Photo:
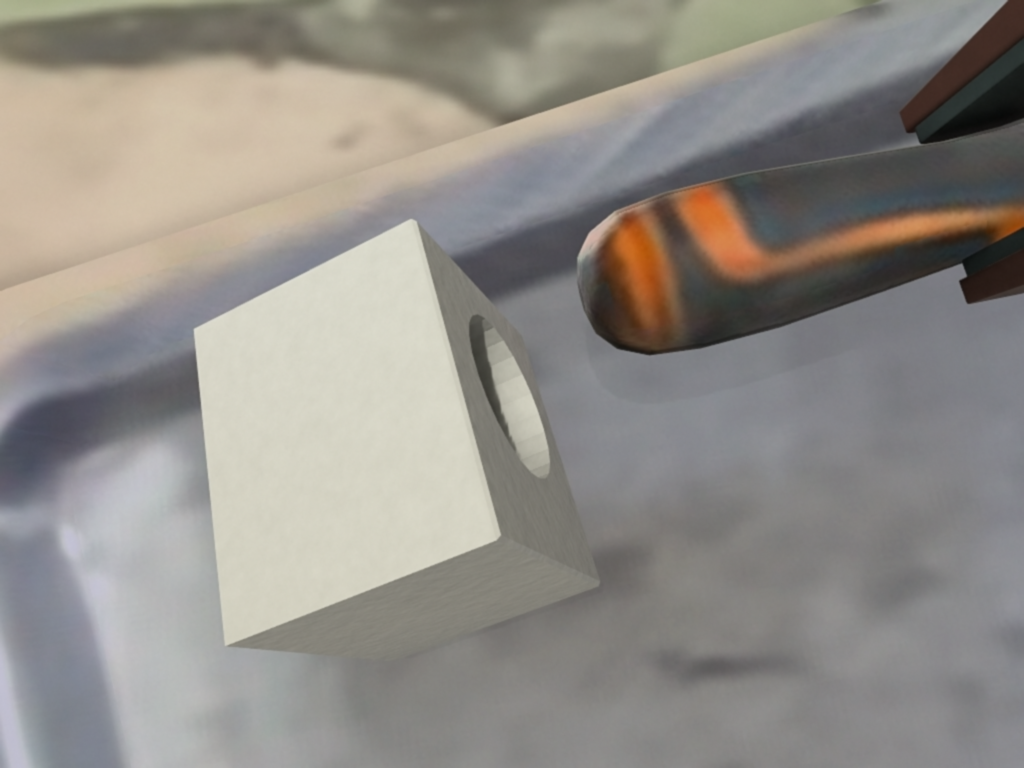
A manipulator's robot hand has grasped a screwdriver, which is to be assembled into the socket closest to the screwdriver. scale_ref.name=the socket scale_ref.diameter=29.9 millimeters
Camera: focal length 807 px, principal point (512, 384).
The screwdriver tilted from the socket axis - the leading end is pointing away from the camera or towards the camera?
towards
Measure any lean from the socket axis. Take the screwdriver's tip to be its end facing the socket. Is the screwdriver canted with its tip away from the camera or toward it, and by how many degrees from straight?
Tip toward the camera, 11°
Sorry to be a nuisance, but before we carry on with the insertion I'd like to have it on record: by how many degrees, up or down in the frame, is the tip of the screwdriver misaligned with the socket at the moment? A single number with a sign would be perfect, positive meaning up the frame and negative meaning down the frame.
+10°
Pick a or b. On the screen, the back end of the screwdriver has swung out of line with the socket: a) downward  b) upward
a
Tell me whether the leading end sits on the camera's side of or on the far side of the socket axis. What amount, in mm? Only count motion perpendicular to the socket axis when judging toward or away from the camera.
10.3 mm to the far side
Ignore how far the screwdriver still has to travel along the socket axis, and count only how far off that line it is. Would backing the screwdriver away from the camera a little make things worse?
Yes
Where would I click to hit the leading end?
(581, 296)
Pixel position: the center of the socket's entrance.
(511, 395)
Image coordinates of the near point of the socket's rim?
(491, 408)
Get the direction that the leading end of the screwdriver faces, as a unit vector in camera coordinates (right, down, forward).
[-0.97, 0.24, 0.04]
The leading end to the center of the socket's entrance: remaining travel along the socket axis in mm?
16.4 mm
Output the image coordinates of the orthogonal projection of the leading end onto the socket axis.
(600, 356)
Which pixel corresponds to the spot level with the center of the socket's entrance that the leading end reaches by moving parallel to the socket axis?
(498, 334)
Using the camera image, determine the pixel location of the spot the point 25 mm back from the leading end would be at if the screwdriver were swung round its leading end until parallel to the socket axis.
(715, 235)
